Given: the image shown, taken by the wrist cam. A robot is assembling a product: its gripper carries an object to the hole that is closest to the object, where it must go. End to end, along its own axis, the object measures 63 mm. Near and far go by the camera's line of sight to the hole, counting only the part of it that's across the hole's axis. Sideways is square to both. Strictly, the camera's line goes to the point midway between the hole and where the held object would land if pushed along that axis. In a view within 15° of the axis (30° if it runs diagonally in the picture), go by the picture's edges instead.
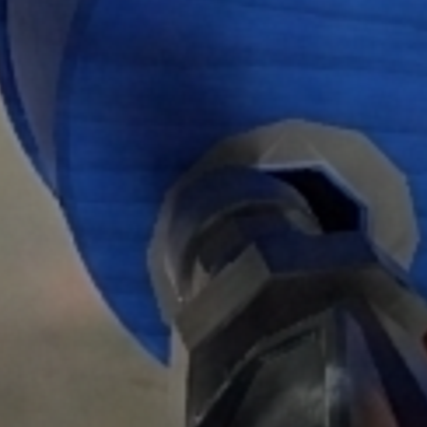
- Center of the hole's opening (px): (284, 248)
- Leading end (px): (225, 217)
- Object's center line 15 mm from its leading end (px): (281, 318)
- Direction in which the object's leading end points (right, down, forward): [-0.33, -0.44, 0.84]
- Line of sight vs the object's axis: 34°
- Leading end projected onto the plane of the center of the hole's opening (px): (219, 205)

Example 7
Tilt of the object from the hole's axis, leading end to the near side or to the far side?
Near side

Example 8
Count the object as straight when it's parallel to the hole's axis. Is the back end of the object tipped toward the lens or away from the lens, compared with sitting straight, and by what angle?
Away from the lens, 6°

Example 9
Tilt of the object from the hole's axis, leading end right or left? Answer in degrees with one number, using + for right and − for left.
-1

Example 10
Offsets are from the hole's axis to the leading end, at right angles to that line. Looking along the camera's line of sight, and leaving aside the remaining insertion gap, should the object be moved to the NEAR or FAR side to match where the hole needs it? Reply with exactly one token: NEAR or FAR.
FAR

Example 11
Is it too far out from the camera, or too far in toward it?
Too far in toward the camera, 6.3 mm.
